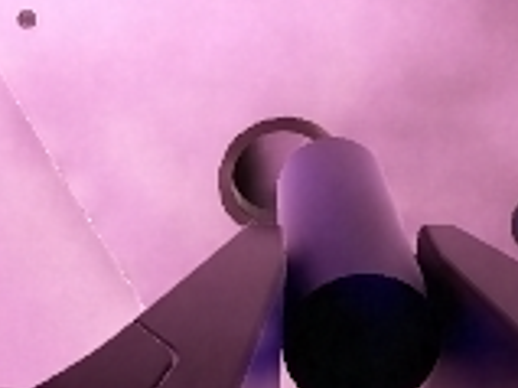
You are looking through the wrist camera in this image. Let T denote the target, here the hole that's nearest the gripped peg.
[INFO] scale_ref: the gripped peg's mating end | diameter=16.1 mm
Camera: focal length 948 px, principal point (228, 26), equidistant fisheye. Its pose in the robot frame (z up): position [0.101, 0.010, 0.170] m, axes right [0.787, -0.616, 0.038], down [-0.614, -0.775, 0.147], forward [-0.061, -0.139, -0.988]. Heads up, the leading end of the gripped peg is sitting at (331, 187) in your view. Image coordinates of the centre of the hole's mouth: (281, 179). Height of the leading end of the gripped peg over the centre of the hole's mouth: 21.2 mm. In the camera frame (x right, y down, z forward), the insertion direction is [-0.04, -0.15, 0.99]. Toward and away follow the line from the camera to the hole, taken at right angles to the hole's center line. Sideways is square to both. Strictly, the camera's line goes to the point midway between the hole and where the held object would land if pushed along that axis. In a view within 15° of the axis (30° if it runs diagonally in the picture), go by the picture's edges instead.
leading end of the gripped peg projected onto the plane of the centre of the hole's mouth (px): (313, 148)
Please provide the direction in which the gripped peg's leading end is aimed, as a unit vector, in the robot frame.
[0.07, -0.03, -1.00]
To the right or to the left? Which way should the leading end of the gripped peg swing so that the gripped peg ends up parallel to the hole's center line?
left
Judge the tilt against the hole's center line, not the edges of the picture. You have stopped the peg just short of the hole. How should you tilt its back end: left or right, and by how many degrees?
Right, 4°
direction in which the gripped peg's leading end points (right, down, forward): [0.04, -0.16, 0.99]
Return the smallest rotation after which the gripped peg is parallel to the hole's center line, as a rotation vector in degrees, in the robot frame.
[2, 4, 0]
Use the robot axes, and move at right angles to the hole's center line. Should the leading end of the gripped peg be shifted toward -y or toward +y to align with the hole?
-y
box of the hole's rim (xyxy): [232, 131, 331, 226]
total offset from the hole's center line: 8 mm
